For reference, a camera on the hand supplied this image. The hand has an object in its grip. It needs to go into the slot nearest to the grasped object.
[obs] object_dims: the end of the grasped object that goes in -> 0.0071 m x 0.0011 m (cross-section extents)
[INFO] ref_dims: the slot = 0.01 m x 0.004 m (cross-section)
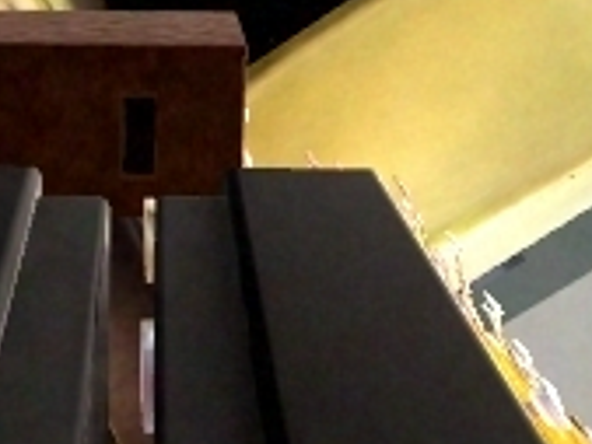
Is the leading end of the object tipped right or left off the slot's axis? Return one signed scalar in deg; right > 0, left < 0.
-1
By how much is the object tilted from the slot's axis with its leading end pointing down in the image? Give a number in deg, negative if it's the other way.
0
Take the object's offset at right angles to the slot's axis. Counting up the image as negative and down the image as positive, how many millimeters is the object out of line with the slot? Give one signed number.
+2 mm
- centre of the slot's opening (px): x=138, y=135
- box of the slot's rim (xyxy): [122, 97, 154, 173]
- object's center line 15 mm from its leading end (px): x=151, y=277
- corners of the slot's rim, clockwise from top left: x=123, y=97, x=154, y=97, x=153, y=173, x=122, y=173
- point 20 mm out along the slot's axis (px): x=135, y=177
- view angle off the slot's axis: 14°
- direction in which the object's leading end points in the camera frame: [-0.02, -0.25, 0.97]
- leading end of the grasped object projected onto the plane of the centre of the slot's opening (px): x=152, y=148
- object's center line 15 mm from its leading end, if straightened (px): x=148, y=278
